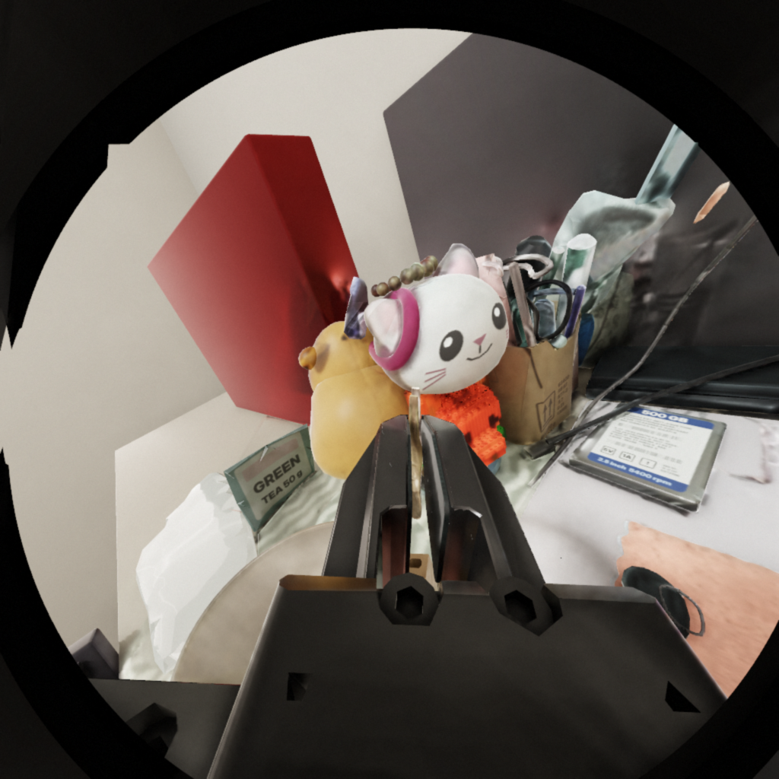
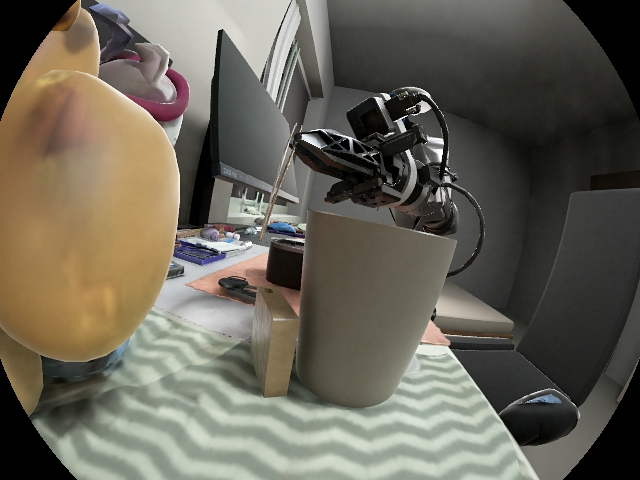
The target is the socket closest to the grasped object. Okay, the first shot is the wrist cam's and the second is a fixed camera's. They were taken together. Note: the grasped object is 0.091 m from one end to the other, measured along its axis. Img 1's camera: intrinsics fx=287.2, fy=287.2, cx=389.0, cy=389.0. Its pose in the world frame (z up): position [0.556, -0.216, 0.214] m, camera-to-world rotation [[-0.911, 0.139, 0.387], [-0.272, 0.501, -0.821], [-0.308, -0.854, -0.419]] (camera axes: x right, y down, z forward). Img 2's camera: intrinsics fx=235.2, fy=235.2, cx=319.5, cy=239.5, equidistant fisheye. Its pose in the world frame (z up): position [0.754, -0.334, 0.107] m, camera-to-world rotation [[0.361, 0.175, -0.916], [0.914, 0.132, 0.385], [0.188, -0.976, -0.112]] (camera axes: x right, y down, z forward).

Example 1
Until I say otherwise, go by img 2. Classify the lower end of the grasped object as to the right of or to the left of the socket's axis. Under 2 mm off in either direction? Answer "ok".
Left

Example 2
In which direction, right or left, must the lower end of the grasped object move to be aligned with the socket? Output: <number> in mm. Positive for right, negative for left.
9

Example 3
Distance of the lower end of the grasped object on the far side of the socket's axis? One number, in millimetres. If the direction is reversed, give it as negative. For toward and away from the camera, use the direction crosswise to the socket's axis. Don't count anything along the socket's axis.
5

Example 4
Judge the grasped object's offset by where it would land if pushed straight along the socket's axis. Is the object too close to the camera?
No.

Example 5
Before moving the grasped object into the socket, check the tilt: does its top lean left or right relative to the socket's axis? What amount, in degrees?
Right, 6°

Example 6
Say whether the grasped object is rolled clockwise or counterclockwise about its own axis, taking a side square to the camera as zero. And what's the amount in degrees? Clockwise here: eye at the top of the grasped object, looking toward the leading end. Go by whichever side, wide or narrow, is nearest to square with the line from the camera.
Unclear from this view: probably between 25° clockwise and 21° counterclockwise. A closer look or another angle would help.

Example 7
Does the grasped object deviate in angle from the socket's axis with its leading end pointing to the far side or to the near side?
Near side

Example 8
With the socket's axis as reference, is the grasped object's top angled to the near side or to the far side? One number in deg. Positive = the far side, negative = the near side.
19

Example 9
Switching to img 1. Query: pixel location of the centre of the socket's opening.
(415, 563)

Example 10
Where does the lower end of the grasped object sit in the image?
(415, 517)

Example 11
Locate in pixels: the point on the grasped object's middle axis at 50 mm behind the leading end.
(415, 463)

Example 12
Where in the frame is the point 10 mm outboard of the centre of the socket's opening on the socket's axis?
(410, 552)

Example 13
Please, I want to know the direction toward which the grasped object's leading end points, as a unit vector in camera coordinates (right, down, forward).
[0.06, 0.76, 0.65]

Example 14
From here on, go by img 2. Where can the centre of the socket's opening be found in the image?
(268, 290)

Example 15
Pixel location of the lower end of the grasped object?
(260, 240)

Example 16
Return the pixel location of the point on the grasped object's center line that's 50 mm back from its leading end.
(282, 169)

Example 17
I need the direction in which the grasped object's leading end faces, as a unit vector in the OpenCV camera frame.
[-0.22, 0.95, -0.23]

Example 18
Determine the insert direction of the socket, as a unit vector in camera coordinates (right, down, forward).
[-0.19, 0.98, 0.11]

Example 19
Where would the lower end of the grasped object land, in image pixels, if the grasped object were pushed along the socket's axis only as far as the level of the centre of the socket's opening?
(253, 285)

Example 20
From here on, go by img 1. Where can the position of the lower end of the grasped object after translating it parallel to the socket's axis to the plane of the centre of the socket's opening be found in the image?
(429, 550)
